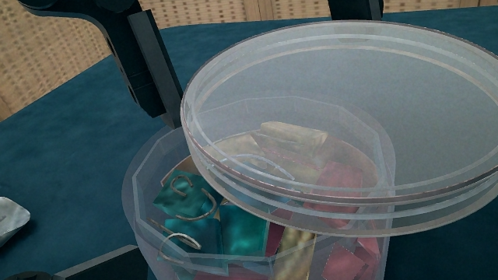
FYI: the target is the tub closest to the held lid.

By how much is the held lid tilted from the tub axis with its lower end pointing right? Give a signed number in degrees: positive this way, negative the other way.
-3

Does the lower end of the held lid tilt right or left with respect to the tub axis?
left

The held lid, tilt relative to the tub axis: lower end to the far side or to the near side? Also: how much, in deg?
4 degrees to the far side

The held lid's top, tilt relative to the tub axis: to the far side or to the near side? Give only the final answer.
near side
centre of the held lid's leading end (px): (336, 111)
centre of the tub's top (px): (253, 154)
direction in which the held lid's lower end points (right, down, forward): [0.12, 0.78, 0.62]
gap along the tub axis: 15.0 mm
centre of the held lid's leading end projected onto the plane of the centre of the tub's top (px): (337, 147)
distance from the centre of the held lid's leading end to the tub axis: 30.4 mm
